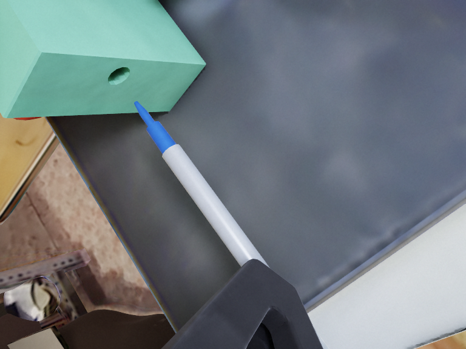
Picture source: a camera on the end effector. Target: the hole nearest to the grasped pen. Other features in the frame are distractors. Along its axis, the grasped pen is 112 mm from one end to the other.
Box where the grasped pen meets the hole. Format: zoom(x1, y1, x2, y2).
zoom(60, 30, 230, 200)
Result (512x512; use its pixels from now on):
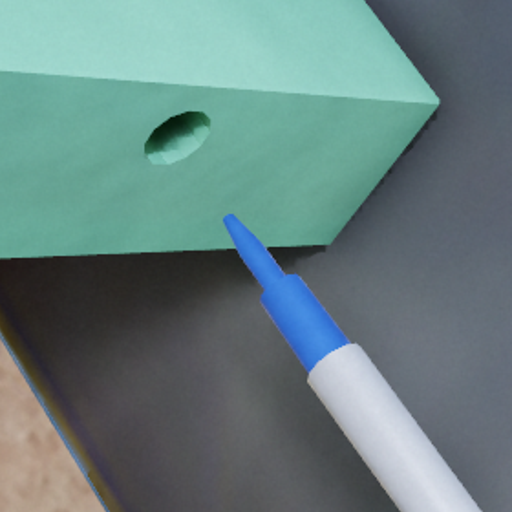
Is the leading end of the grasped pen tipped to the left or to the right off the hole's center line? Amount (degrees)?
1 degree left
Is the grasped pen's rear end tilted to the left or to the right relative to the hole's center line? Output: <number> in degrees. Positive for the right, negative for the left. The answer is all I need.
+1
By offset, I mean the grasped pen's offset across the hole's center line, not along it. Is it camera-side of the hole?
Yes.
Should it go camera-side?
No.
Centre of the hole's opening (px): (177, 138)
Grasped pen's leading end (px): (228, 217)
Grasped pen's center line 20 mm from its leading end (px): (346, 381)
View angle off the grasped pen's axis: 62 degrees
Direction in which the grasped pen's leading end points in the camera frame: [-0.58, -0.77, 0.25]
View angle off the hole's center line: 58 degrees
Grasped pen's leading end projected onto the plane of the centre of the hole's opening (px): (170, 134)
